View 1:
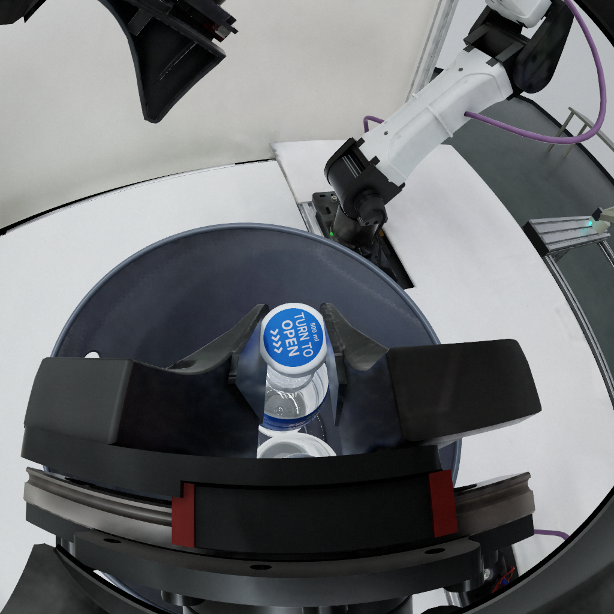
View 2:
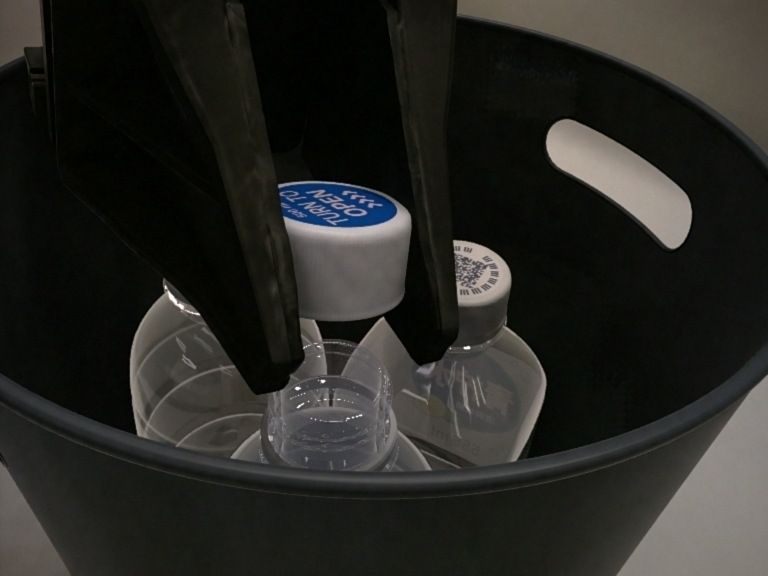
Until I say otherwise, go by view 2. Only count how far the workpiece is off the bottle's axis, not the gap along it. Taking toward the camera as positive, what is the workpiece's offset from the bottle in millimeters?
-1.9 mm

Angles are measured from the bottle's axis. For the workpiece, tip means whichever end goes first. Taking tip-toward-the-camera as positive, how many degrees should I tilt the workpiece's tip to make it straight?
-14 degrees

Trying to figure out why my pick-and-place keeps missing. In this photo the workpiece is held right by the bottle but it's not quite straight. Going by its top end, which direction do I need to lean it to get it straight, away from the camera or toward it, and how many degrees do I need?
Toward the camera, 14°

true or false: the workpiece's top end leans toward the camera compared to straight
false

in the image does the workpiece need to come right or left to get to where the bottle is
right

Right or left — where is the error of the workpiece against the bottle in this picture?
Left

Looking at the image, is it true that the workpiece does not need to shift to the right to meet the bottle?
No

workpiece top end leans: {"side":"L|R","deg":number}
{"side":"R","deg":3}
